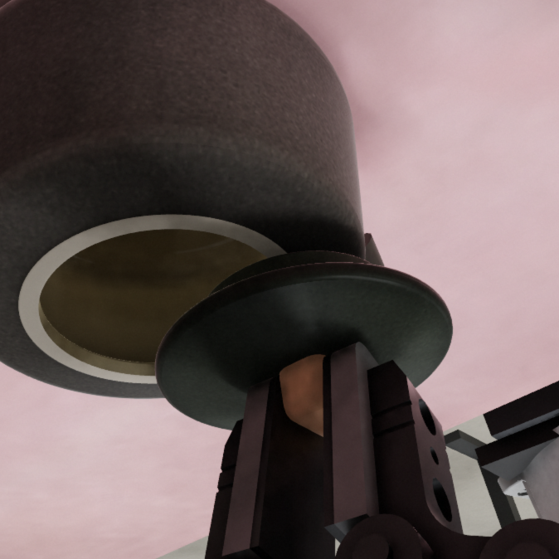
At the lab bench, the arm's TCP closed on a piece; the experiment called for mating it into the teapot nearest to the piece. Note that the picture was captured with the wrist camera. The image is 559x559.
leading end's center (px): [296, 315]
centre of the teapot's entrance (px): [168, 314]
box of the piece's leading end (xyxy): [198, 249, 392, 366]
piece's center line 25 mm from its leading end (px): [317, 421]
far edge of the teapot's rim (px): [185, 374]
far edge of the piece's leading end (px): [296, 364]
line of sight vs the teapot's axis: 54°
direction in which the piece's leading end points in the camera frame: [-0.14, -0.80, 0.58]
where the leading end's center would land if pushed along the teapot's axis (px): [294, 306]
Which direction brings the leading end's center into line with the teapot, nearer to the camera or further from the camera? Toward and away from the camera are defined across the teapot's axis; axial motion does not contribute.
nearer
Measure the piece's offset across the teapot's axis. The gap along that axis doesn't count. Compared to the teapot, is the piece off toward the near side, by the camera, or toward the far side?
Toward the far side, 3.6 mm.
